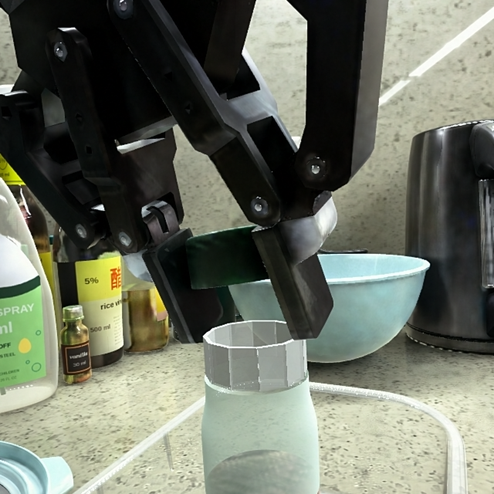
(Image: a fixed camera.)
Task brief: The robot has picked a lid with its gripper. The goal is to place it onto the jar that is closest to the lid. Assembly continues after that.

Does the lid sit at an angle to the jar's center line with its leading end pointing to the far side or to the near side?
Near side
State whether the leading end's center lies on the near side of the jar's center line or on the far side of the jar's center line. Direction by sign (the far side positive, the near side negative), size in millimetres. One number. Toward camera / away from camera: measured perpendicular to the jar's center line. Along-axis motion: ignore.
0
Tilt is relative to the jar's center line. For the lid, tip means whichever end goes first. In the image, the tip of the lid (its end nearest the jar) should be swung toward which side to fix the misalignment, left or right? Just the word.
left
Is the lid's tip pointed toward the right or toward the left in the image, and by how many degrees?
Toward the right, 6°
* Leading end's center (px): [250, 280]
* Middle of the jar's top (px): [254, 332]
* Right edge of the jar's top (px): [304, 329]
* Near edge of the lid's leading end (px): [249, 283]
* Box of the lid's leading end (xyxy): [192, 271, 308, 290]
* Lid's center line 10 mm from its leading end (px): [245, 252]
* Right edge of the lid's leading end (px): [309, 270]
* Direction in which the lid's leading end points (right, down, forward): [0.16, 0.99, -0.03]
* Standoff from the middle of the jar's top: 19 mm
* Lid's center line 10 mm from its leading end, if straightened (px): [248, 252]
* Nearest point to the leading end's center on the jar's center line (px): [251, 280]
